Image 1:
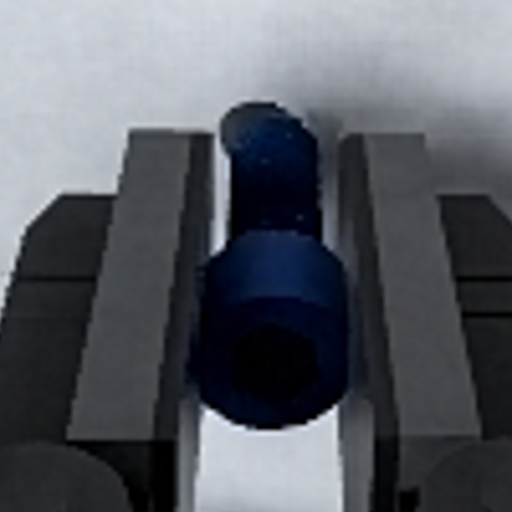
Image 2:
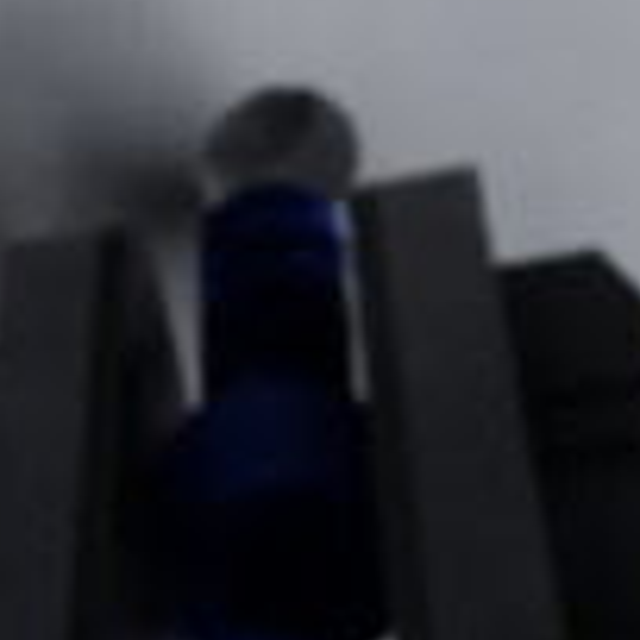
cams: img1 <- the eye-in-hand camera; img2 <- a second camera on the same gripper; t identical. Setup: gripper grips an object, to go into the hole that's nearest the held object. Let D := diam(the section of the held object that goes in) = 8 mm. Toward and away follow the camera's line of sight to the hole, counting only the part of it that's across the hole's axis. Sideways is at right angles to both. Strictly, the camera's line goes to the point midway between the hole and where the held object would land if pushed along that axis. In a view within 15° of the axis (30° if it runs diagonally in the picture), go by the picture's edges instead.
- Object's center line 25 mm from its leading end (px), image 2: (284, 539)
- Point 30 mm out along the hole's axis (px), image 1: (171, 394)
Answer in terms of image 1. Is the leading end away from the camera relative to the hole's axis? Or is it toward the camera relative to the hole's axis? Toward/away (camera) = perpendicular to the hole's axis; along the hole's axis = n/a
Toward
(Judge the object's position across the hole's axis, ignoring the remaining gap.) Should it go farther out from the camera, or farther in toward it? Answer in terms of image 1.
Farther out from the camera, 2.9 mm.
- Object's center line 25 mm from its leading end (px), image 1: (273, 336)
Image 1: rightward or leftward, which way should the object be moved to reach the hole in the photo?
leftward
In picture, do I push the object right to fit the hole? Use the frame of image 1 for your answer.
No
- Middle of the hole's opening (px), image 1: (265, 140)
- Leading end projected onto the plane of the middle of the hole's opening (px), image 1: (286, 122)
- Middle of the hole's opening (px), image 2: (280, 162)
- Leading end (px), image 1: (275, 152)
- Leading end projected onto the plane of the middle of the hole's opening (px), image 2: (255, 211)
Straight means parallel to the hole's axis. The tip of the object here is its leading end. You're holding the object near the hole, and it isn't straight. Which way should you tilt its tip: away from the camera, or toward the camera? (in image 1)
toward
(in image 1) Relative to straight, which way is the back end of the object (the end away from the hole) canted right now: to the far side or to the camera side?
Camera side
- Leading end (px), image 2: (271, 240)
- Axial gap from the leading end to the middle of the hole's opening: 4.2 mm
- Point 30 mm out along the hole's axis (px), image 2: (422, 406)
